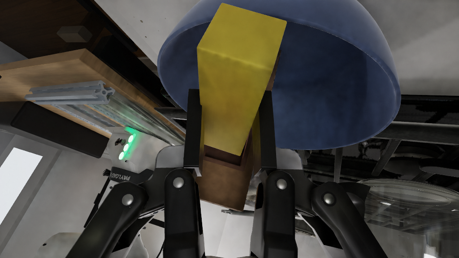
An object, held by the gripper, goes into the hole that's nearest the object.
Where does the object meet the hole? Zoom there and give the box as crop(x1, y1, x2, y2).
crop(140, 20, 320, 200)
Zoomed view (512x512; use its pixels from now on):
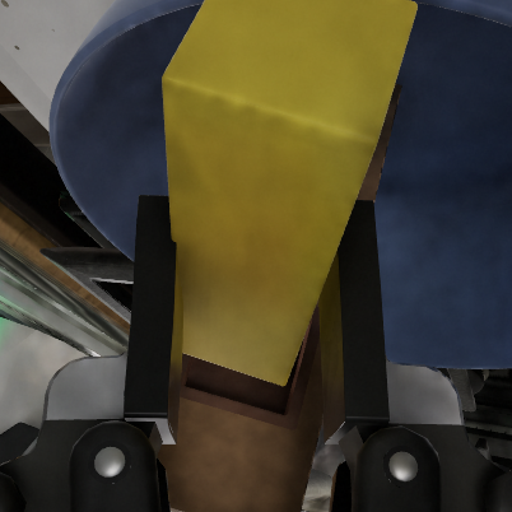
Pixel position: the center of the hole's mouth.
(249, 349)
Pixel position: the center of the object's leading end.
(248, 321)
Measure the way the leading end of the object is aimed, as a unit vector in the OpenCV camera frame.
[-0.09, 0.45, 0.89]
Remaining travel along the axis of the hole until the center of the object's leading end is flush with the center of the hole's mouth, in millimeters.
14.8 mm
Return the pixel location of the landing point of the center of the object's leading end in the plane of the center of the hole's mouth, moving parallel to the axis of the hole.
(244, 340)
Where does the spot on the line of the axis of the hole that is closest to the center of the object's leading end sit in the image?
(253, 332)
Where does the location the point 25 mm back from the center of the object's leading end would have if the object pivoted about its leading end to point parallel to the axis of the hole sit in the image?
(257, 281)
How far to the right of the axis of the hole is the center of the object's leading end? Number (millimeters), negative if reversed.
-1.8
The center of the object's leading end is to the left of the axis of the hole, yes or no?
Yes
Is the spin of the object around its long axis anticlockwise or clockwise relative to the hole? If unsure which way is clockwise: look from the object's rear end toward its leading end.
Clockwise
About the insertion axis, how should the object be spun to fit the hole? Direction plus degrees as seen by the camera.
CCW 3°
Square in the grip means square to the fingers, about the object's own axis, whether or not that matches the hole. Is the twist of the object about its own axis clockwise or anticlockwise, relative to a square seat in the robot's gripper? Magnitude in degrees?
18° clockwise
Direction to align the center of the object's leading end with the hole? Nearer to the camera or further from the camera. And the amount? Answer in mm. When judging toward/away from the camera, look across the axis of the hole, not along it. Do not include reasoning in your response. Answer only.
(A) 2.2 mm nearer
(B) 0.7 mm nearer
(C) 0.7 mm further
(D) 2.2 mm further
A
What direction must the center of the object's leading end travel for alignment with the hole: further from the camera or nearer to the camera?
Nearer
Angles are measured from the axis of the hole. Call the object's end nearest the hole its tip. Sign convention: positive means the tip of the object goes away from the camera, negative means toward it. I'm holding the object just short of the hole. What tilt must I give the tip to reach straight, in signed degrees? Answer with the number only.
7
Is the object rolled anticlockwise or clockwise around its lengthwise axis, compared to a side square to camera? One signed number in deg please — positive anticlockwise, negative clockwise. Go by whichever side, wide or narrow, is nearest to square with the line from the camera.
-9
